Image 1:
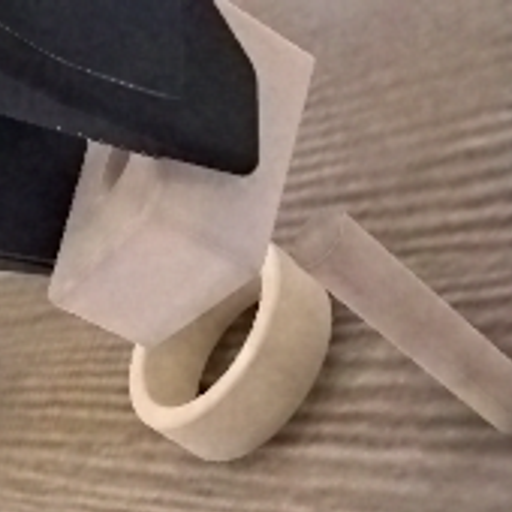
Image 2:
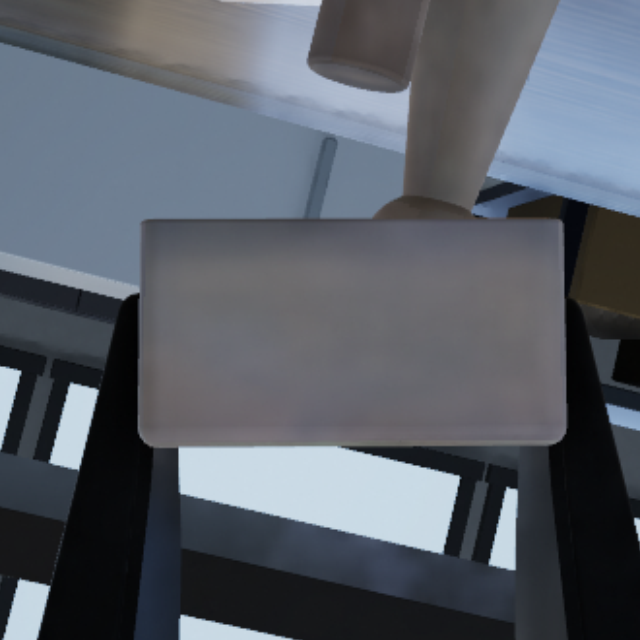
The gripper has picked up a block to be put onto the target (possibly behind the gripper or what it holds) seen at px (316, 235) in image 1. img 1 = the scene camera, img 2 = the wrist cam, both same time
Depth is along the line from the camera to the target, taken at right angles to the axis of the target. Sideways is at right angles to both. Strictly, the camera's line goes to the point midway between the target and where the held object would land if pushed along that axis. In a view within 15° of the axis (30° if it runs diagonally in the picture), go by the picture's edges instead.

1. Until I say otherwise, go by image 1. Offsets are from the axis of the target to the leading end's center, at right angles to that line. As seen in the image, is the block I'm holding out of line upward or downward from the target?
downward

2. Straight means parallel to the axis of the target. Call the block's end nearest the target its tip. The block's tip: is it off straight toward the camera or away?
Toward, by 11°.

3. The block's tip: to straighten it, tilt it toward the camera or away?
Away, by 11°.

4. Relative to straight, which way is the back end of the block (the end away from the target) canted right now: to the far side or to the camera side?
Far side

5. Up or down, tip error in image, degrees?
Up 9°

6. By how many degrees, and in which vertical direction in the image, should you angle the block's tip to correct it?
9° down
